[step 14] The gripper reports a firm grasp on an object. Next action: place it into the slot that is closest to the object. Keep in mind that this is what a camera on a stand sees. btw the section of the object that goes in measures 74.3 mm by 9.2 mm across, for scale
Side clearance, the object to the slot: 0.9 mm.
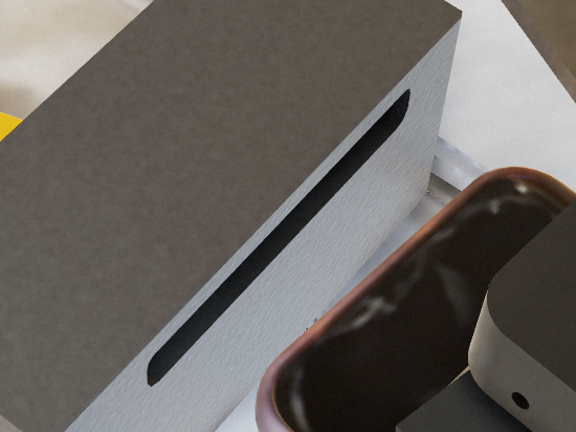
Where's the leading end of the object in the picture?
[374, 274]

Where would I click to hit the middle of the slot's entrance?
[284, 233]

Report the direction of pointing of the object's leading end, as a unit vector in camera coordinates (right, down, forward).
[-0.73, -0.59, 0.35]

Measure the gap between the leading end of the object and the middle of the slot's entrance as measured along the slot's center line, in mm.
20.1

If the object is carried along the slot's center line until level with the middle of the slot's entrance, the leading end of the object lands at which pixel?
[282, 211]

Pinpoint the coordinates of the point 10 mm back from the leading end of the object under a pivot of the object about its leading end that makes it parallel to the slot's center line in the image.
[421, 306]

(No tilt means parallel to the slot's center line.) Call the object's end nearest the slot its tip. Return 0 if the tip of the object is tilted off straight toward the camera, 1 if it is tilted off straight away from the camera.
1

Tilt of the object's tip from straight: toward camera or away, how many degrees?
Away, 2°

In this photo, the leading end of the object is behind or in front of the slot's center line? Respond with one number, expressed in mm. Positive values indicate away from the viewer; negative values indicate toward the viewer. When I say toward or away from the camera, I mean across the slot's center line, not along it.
-8.3

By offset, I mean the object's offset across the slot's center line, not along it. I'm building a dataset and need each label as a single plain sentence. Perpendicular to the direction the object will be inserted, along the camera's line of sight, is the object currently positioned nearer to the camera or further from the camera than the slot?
It is positioned nearer to the camera.

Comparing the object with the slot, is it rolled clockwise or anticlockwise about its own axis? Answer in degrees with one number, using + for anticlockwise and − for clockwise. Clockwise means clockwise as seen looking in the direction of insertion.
-3

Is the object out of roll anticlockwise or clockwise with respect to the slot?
Clockwise

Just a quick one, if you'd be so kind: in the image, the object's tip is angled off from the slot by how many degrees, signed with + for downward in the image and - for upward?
-4°

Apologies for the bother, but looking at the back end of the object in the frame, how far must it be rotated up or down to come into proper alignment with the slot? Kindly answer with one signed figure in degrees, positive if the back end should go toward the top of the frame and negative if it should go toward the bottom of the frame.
+4°

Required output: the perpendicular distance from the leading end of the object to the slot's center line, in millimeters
8.8
